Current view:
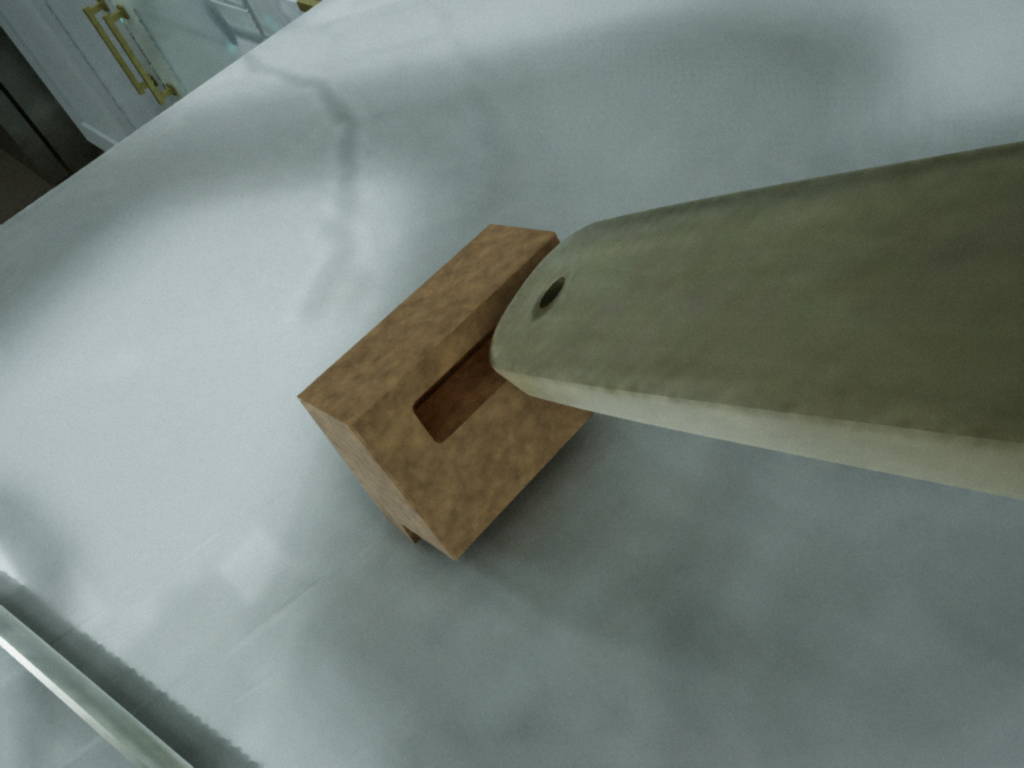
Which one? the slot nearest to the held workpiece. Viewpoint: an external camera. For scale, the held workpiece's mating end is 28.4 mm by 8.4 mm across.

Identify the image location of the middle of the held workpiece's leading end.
[531, 308]
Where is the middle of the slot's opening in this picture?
[484, 369]
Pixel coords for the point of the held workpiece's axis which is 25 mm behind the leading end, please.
[590, 309]
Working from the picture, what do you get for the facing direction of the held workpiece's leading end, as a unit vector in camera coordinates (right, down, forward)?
[-0.32, -0.09, 0.94]
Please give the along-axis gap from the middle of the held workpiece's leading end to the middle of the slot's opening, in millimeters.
5
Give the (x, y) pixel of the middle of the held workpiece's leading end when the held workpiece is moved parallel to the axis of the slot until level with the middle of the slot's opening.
[512, 304]
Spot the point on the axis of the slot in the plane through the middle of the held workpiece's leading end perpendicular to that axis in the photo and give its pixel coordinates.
[502, 376]
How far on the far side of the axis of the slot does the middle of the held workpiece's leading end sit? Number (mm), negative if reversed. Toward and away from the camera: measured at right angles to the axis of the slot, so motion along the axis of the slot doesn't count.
2
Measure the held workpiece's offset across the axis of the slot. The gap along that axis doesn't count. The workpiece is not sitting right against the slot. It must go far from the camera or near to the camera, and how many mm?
Near to the camera, by 2 mm.
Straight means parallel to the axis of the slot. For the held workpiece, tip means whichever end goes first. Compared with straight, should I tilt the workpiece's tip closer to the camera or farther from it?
Closer to the camera.
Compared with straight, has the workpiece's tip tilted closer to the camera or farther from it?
Farther from the camera.
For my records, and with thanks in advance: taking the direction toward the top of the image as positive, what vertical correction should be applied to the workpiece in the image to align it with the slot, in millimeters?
-13 mm
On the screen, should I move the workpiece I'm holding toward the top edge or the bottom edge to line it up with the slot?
bottom
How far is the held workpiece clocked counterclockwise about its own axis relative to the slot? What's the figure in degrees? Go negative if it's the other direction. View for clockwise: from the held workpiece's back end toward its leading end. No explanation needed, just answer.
16
